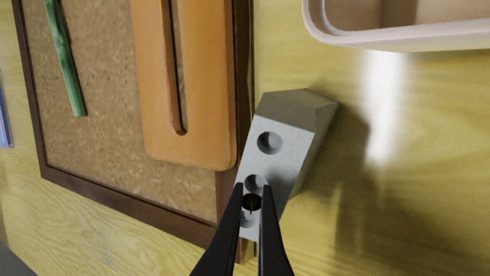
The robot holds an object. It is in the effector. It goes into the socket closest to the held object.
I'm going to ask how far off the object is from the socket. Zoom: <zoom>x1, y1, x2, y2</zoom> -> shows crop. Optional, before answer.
<zoom>200, 140, 300, 240</zoom>
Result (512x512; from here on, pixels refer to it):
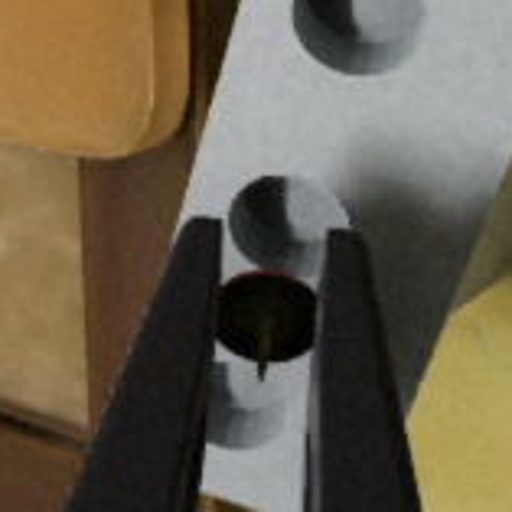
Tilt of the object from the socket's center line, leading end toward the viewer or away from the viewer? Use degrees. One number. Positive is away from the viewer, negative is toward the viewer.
-1
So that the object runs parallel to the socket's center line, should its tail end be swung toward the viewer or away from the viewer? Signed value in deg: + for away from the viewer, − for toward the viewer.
-1
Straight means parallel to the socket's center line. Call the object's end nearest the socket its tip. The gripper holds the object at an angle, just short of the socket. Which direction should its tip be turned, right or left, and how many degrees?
Right, 7 degrees
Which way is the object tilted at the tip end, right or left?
Left
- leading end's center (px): (268, 301)
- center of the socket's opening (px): (288, 227)
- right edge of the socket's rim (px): (349, 244)
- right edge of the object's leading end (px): (320, 312)
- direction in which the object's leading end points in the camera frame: [0.08, -0.49, 0.87]
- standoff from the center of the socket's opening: 1.15 cm
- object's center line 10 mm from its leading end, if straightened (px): (248, 372)
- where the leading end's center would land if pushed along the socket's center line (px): (288, 229)
